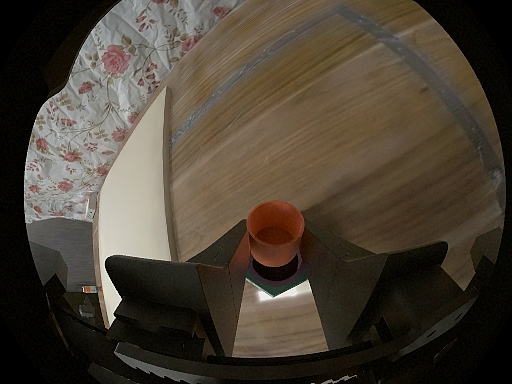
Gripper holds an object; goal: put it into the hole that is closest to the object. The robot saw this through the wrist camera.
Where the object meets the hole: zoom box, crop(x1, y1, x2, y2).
crop(220, 200, 330, 310)
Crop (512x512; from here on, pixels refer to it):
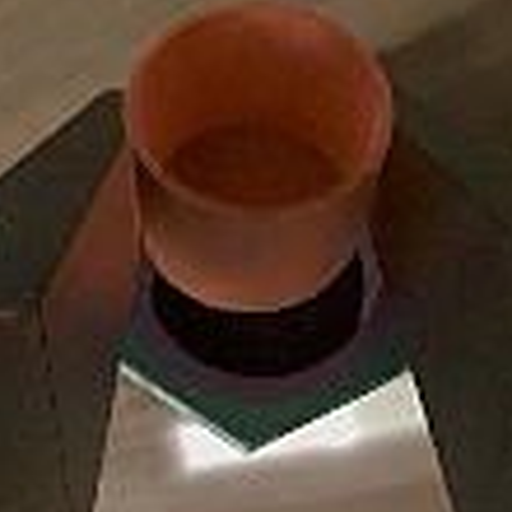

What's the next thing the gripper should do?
Swing the object's back end 11° towards the camera, pivoting on its leading end. Shift the object 2.1 mm right and 4.3 mm towards the camera. Then slide it straight in.
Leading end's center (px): (249, 214)
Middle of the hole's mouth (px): (262, 261)
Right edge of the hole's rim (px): (380, 268)
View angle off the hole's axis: 15°
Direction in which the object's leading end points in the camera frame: [0.03, 0.70, 0.71]

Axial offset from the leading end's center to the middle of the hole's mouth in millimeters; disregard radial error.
Unclear from nearly end-on: roughly 0 to 12 mm. A look from the side would settle it.
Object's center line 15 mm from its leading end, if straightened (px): (252, 174)
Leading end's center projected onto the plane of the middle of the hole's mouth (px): (249, 229)
